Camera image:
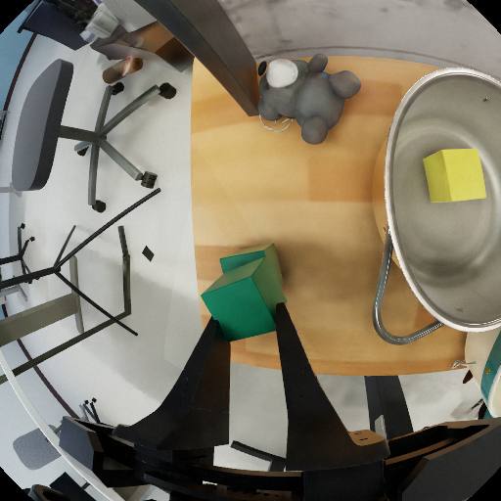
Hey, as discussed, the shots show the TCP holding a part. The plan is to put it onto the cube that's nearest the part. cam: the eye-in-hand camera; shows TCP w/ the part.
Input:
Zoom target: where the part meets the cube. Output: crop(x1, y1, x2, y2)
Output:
crop(190, 250, 310, 370)
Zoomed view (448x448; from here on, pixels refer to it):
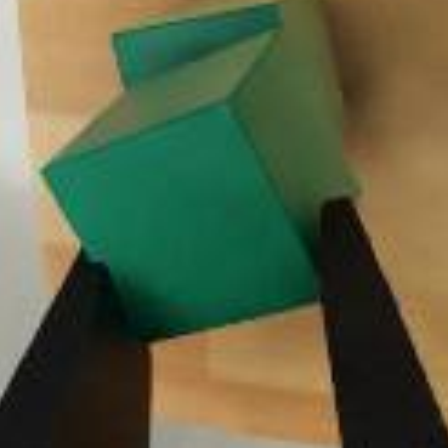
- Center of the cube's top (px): (209, 107)
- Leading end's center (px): (241, 141)
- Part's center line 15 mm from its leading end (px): (212, 185)
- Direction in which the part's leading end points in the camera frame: [0.28, -0.27, 0.92]
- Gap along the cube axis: 4.2 mm
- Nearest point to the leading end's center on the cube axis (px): (200, 114)
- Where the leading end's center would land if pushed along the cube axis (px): (249, 132)
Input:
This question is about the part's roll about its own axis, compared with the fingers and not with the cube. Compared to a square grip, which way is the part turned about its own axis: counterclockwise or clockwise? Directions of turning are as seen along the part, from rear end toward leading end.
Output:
Counterclockwise
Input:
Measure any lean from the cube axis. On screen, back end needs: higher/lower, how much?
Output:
Higher, 5°
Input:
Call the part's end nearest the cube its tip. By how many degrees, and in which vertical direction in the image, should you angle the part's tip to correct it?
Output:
5° down
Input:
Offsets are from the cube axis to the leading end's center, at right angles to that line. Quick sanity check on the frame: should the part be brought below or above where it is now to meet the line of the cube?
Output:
Above
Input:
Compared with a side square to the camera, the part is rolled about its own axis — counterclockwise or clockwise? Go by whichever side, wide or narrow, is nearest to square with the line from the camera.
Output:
Clockwise
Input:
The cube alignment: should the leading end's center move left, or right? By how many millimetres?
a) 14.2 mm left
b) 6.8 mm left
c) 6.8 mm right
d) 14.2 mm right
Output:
b
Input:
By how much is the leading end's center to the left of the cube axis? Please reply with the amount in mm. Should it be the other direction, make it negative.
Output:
-6.8
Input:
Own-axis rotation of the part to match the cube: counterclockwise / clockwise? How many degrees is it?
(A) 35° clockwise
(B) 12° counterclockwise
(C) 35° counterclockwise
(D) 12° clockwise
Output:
D
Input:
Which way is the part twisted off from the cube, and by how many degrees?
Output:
Counterclockwise, 12°
